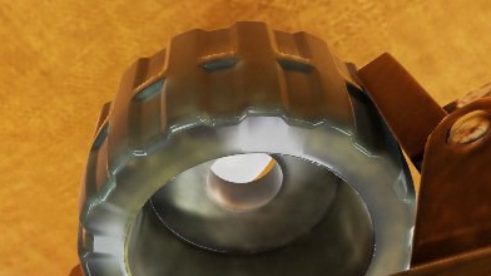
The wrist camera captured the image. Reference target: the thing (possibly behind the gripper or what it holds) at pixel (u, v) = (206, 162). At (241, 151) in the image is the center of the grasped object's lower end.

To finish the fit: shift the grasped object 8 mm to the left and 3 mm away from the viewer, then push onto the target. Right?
Yes. It's already straight, so go ahead.
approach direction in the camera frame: [-0.07, -0.46, 0.89]
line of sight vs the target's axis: 35°
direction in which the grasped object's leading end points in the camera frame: [-0.08, -0.48, 0.87]
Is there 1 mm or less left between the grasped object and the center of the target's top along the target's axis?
yes
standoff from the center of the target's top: 1 mm
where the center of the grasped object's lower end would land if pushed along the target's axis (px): (241, 149)
